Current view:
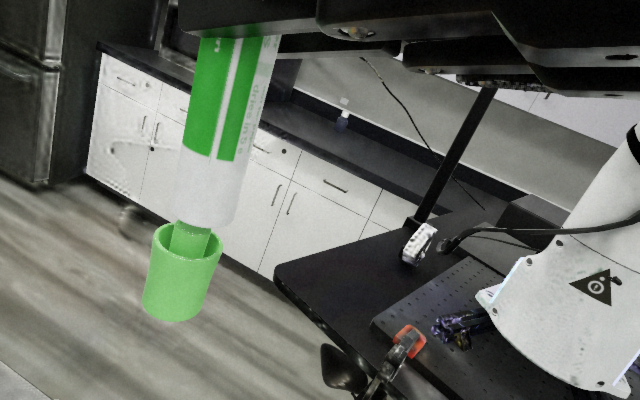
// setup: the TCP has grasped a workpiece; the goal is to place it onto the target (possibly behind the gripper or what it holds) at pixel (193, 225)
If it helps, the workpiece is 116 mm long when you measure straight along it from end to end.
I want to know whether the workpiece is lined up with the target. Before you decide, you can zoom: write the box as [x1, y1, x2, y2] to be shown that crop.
[140, 100, 290, 250]
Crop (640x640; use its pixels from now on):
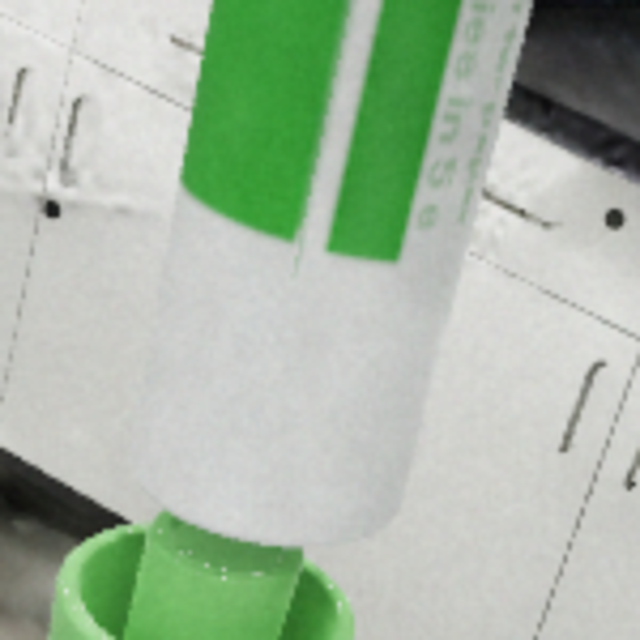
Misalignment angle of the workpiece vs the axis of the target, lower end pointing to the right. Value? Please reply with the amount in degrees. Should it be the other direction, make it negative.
3
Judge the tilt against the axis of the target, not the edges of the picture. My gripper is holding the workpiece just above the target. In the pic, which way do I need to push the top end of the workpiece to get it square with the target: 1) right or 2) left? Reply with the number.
1
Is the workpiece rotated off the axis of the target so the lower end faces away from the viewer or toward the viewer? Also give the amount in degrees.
2 deg toward
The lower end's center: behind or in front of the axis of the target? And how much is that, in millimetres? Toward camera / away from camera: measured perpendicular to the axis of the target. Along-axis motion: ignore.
1.5 mm behind
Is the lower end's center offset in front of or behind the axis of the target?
Behind
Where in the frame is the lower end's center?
(267, 485)
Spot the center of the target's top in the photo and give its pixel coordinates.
(230, 535)
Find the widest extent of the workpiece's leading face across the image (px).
276
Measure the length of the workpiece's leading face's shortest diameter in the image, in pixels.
120
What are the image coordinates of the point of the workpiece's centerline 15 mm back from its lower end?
(315, 269)
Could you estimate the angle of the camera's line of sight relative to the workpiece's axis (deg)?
63
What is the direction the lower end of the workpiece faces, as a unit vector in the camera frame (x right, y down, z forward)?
[-0.30, 0.89, 0.34]
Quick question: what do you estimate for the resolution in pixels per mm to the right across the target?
16.4
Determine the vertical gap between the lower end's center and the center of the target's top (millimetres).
3.3
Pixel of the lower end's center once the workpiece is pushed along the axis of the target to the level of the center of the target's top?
(255, 528)
